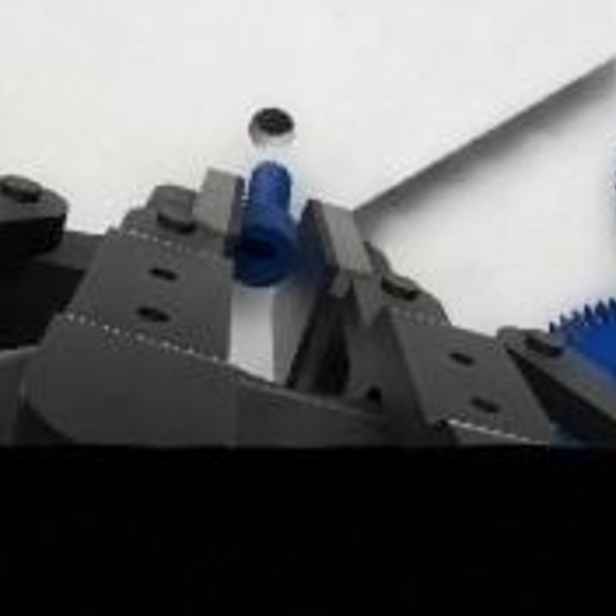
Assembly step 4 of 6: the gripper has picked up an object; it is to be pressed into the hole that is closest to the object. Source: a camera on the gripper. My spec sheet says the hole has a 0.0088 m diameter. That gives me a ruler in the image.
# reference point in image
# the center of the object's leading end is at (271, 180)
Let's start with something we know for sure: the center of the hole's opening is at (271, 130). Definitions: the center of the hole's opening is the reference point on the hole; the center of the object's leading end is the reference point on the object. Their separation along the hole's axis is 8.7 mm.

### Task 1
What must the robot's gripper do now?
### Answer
Swing the object's rear end 10° up in the image, pivoting on its leading end. Shift the object 7.7 mm up in the image. Then slide it straight in.

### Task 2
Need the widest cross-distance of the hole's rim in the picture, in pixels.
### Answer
45 px

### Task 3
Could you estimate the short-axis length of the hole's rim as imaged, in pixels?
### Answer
44 px

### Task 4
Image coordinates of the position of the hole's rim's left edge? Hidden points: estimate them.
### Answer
(249, 130)

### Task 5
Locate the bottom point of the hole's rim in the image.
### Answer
(271, 152)

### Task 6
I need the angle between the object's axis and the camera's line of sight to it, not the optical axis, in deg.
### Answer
27°

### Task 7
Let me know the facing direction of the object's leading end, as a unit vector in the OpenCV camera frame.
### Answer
[0.08, -0.46, 0.89]

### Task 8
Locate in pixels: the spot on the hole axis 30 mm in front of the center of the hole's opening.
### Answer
(262, 171)

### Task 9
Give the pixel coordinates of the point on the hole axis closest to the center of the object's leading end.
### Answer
(269, 141)

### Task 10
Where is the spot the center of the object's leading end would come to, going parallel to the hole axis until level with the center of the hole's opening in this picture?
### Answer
(273, 167)
